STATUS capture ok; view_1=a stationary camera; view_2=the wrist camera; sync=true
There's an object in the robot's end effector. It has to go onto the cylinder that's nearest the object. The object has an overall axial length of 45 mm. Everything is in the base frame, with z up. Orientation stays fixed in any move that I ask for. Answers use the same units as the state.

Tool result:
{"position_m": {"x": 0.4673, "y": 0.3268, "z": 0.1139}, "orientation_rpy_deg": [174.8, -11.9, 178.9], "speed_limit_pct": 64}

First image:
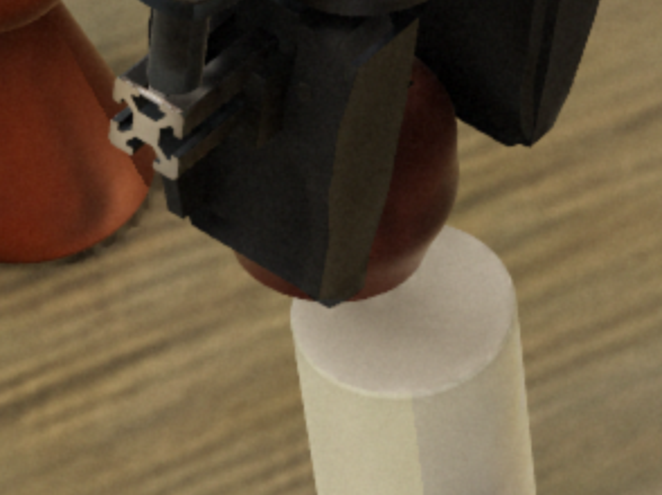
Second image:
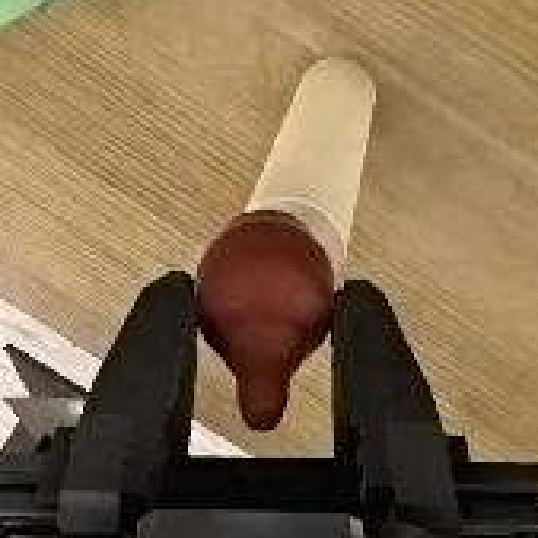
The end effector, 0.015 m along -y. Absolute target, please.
{"x": 0.4673, "y": 0.3118, "z": 0.1139}
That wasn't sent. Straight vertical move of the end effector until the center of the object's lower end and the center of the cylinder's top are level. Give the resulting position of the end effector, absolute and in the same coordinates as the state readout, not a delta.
{"x": 0.4673, "y": 0.3268, "z": 0.1015}
